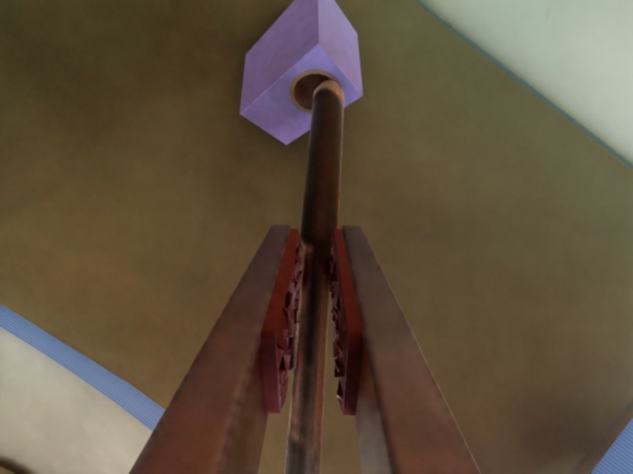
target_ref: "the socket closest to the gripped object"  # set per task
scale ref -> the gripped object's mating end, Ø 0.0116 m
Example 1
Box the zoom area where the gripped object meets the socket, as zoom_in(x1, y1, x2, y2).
zoom_in(240, 0, 450, 210)
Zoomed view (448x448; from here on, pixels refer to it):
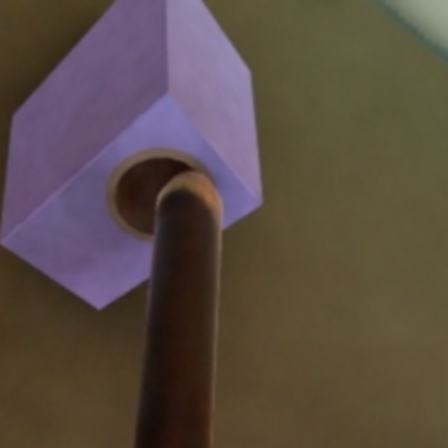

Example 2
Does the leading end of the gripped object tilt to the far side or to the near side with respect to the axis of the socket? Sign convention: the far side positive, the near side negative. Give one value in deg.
0

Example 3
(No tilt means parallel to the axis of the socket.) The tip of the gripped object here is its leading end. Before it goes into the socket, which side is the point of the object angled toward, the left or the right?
It's angled toward the right.

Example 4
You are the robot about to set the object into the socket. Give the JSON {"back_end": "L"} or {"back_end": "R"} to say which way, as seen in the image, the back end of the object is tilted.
{"back_end": "L"}

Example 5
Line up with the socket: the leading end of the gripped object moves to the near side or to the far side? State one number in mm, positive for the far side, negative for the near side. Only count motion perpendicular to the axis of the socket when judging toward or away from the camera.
+5

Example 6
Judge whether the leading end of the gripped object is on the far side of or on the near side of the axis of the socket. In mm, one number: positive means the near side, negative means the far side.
+5

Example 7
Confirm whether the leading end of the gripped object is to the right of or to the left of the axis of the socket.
right

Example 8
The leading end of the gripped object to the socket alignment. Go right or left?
left

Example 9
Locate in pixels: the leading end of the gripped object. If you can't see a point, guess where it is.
(190, 190)

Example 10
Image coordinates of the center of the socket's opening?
(161, 199)

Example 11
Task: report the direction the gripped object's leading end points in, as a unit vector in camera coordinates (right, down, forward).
[0.07, -0.94, 0.32]

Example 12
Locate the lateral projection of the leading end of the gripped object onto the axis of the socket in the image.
(161, 213)
